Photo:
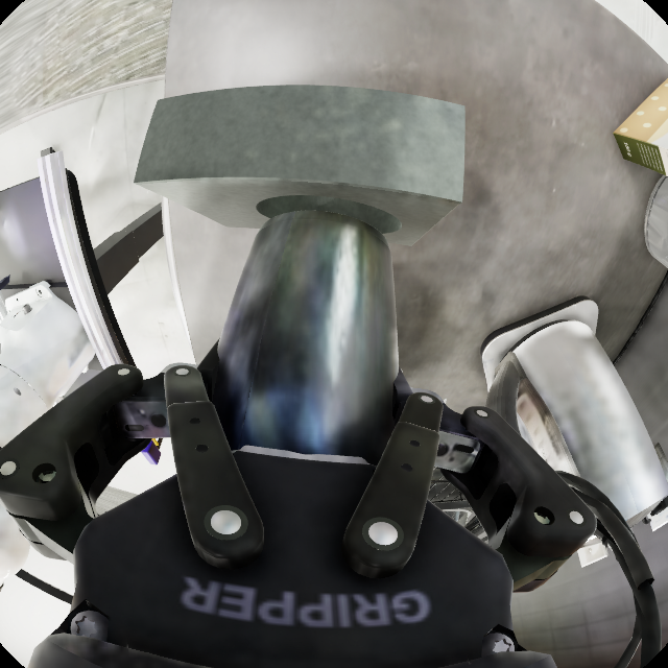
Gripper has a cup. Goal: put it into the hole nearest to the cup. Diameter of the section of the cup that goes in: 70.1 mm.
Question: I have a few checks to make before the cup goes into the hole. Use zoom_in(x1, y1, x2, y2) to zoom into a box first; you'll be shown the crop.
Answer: zoom_in(150, 80, 560, 490)
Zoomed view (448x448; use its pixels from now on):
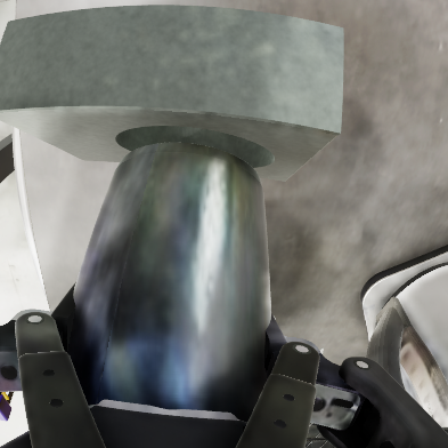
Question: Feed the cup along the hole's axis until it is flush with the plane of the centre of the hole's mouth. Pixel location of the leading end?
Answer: (194, 141)
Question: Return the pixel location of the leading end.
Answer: (189, 179)
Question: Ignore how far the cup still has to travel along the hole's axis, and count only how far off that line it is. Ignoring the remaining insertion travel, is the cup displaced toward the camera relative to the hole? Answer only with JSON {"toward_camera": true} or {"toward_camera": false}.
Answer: {"toward_camera": true}
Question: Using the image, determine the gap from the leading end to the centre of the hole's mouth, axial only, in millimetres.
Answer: 16.2 mm
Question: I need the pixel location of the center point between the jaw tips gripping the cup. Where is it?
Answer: (169, 305)
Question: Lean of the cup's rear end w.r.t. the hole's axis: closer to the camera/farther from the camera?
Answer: Closer
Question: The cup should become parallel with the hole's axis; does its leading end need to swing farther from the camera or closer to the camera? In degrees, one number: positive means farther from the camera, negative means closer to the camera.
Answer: -17
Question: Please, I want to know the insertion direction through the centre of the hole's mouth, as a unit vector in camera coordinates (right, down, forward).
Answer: [0.13, -0.98, -0.13]
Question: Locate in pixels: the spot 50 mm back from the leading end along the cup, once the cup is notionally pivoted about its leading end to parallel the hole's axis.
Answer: (174, 297)
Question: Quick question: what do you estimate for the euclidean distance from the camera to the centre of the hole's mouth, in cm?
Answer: 16.3 cm
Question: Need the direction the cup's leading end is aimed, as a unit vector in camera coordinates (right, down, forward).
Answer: [0.11, -0.98, 0.16]
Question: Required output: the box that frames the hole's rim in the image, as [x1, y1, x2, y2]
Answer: [115, 125, 274, 168]
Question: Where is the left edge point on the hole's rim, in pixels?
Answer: (116, 142)
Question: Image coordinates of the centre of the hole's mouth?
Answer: (194, 150)
